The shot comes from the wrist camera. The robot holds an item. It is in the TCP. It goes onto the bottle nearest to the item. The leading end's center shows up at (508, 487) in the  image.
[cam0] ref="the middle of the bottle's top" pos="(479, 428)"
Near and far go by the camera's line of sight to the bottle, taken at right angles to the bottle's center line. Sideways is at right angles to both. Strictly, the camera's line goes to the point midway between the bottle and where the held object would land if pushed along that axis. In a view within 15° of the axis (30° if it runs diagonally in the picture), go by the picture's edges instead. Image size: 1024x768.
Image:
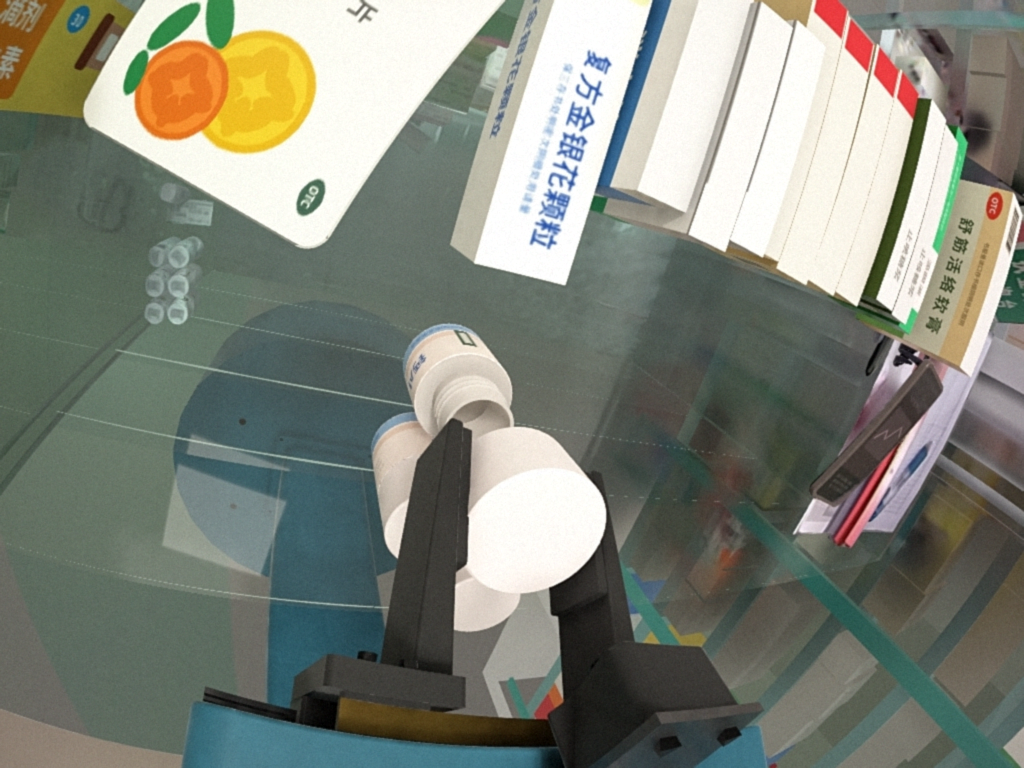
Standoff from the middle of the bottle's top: 35.3 mm

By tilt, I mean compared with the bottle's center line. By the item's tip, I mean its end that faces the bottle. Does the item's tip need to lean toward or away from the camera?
It needs to lean toward the camera.
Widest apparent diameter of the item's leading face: 132 px
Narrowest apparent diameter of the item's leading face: 109 px
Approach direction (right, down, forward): [-0.31, -0.41, 0.86]
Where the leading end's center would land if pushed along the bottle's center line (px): (478, 430)
